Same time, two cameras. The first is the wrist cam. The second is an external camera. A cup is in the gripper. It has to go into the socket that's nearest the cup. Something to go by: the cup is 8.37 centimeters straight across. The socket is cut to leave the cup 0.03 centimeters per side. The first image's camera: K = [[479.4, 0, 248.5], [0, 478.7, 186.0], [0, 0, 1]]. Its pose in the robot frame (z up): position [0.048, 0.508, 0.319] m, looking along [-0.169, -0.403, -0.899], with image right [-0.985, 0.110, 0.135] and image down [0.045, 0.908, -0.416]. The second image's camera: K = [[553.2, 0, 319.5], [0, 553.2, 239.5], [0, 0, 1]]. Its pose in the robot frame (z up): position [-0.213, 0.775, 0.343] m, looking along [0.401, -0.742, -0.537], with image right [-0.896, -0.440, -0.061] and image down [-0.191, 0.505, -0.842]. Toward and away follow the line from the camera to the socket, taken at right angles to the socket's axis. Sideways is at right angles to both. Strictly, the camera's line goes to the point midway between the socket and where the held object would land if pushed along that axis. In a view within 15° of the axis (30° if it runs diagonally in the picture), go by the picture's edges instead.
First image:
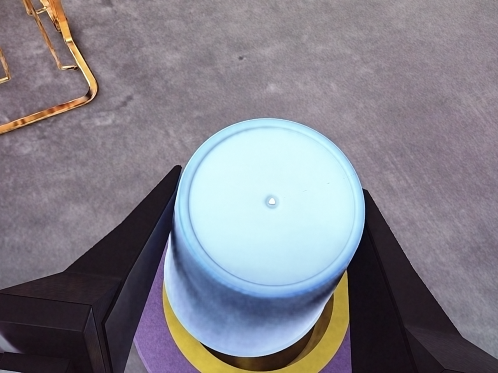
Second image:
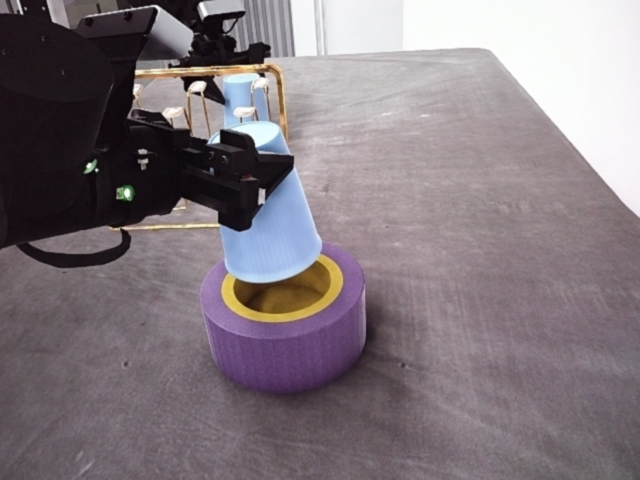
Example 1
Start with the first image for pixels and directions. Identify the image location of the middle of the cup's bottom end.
[248, 269]
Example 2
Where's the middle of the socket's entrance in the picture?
[259, 289]
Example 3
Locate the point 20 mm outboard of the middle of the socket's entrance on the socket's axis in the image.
[265, 280]
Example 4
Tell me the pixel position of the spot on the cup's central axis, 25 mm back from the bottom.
[251, 258]
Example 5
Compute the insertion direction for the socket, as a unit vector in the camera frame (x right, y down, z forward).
[-0.14, 0.42, 0.90]
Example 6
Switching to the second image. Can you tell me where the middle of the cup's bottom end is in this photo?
[273, 252]
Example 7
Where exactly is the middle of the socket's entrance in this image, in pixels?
[282, 281]
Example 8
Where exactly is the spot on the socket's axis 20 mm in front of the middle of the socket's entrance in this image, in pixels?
[279, 262]
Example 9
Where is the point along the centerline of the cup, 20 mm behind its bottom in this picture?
[268, 232]
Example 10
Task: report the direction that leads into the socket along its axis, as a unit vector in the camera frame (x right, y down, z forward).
[0.06, 0.84, 0.54]
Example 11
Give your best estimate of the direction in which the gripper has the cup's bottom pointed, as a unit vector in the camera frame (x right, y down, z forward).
[0.16, 0.82, 0.55]
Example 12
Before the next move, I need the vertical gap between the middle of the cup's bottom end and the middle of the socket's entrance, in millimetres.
25.1 mm
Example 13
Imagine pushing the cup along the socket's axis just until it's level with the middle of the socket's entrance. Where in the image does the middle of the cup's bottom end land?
[276, 276]
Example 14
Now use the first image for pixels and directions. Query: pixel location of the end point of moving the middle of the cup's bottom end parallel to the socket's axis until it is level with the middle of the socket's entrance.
[242, 280]
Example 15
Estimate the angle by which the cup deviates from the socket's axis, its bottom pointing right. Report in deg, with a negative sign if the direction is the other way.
+1
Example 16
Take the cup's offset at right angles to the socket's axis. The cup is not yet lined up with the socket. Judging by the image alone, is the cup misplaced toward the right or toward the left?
Toward the left
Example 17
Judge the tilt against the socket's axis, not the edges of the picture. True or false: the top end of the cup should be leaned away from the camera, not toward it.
True
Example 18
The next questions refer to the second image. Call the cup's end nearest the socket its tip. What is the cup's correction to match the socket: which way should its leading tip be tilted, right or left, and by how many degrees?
Left, 6 degrees
